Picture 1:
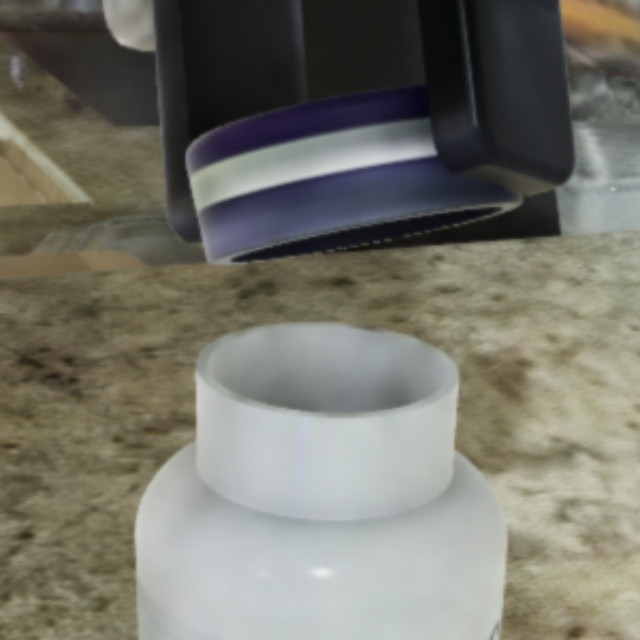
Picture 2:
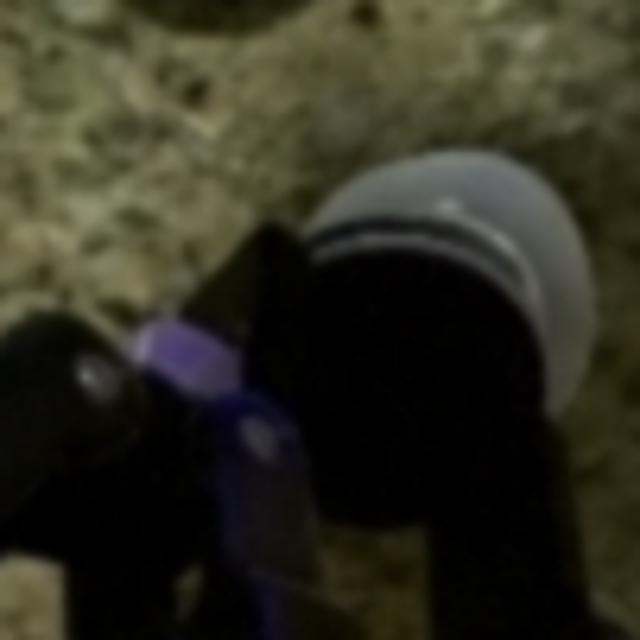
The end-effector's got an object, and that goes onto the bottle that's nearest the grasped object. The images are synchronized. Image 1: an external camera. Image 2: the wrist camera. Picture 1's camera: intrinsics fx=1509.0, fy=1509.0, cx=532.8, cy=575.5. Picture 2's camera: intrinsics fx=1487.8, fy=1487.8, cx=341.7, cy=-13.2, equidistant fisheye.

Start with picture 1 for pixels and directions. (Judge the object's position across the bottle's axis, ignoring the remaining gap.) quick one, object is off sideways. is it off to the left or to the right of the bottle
to the right
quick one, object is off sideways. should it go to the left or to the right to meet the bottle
to the left
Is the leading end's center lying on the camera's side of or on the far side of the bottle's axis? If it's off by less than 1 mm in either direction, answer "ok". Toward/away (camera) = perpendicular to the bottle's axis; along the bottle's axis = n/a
ok
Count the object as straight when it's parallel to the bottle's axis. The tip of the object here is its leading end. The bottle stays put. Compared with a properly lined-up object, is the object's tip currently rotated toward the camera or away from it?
The tip is rotated 20° toward the camera.
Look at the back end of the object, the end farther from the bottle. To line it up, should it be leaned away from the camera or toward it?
Toward it
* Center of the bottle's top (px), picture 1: [329, 366]
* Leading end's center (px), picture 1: [367, 235]
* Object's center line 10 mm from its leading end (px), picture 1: [350, 154]
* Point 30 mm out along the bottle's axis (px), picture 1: [335, 133]
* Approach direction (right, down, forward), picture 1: [-0.09, 0.87, 0.48]
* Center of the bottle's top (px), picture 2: [422, 334]
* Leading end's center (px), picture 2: [378, 352]
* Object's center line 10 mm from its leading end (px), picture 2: [388, 389]
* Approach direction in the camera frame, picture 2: [0.14, 0.10, 0.99]
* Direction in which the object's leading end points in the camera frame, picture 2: [-0.10, -0.25, 0.96]
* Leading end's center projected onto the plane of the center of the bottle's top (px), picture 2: [392, 334]
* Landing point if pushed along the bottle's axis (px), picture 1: [362, 367]
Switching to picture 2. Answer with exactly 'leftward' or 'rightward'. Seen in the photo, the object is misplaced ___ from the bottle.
leftward
